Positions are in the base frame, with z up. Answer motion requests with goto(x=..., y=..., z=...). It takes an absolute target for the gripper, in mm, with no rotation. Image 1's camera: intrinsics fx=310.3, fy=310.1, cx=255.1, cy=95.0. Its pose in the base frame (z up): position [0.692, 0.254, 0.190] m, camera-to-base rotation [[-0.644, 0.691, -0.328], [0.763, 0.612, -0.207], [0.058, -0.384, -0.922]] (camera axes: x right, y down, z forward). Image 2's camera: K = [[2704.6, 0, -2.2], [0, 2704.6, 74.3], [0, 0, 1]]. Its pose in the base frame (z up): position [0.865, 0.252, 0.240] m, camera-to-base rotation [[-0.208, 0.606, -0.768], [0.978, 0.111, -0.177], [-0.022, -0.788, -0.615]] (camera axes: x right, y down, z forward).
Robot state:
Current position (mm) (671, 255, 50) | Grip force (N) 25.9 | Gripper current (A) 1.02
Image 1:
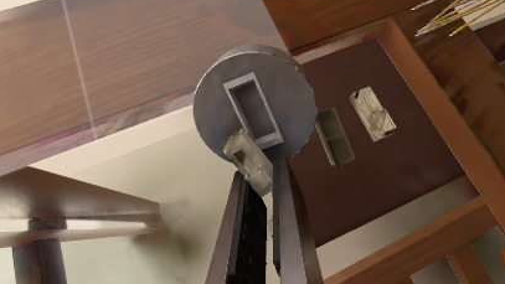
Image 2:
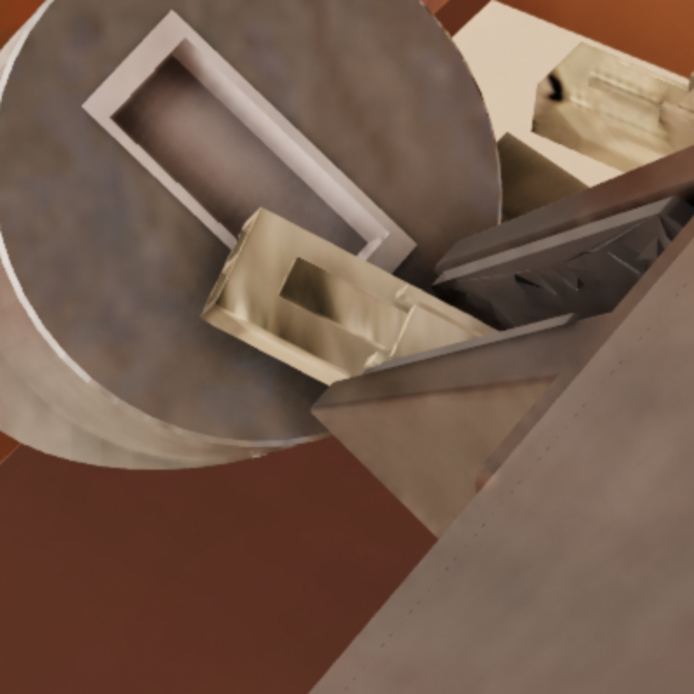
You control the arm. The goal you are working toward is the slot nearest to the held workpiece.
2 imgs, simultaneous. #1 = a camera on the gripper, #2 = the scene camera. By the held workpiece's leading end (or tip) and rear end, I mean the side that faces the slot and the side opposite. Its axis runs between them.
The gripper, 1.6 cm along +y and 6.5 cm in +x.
goto(x=736, y=271, z=50)
